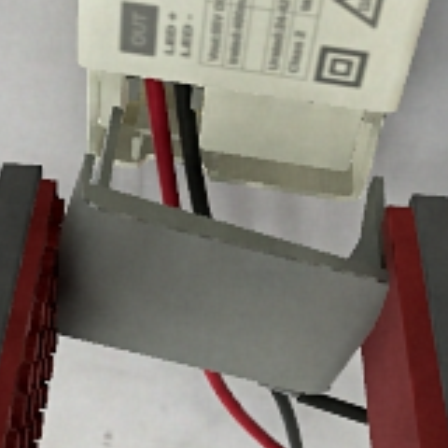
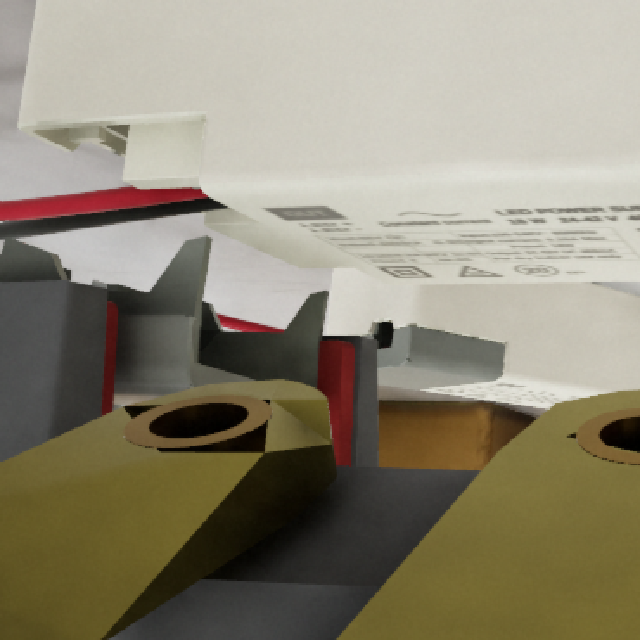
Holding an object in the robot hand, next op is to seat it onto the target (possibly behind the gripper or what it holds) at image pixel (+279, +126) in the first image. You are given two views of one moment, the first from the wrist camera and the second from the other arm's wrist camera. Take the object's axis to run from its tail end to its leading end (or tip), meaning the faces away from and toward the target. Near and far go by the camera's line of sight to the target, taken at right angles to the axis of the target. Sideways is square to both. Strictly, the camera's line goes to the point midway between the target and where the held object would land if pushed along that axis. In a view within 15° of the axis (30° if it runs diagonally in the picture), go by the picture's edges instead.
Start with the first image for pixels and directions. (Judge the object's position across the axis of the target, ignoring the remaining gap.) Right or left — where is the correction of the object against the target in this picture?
Right
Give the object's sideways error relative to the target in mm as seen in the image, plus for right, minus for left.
-6.0 mm
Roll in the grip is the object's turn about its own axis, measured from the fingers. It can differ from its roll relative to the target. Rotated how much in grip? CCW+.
-13°
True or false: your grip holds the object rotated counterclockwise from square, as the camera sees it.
False
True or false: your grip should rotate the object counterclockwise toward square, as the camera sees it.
True
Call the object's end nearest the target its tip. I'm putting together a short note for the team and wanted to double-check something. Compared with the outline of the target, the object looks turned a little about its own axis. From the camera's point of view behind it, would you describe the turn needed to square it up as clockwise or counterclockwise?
Counterclockwise
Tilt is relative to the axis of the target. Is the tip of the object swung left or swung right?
It's swung left.
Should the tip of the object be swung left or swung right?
It should be swung right.
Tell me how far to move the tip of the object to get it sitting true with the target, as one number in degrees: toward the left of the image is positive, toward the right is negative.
-4°
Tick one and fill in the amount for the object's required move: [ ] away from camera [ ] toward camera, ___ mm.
Toward camera, 10.6 mm
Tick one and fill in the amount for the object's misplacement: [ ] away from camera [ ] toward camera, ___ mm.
Away from camera, 10.6 mm
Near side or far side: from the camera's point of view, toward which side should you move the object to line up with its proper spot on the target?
Near side
